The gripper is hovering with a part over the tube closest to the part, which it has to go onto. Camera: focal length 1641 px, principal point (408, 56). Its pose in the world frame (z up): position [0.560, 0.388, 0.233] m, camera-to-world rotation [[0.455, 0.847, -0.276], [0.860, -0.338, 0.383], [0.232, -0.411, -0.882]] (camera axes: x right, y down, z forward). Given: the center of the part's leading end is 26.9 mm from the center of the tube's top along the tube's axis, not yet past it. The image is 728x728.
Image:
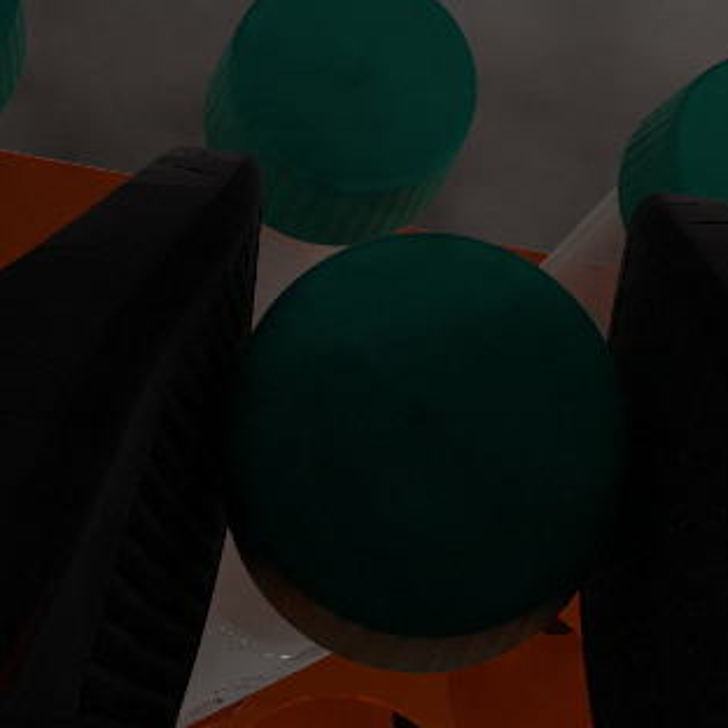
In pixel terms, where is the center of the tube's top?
(290, 534)
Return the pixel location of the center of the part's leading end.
(418, 466)
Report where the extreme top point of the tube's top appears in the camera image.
(293, 413)
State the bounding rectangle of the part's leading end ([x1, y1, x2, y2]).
[222, 278, 612, 674]
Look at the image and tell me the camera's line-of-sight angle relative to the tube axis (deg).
13
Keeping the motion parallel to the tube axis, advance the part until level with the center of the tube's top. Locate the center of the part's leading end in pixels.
(325, 540)
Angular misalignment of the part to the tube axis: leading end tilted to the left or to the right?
Right
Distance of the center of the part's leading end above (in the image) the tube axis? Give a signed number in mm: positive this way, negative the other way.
-0.3
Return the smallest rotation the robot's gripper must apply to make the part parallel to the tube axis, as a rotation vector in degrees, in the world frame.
[-10, 5, 0]
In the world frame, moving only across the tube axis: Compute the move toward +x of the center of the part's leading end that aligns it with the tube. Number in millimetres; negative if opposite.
-1.5
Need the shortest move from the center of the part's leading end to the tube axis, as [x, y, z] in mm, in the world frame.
[-1.5, -2.1, 0.0]
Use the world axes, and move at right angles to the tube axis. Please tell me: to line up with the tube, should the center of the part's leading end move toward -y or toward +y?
-y
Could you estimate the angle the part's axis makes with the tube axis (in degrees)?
11
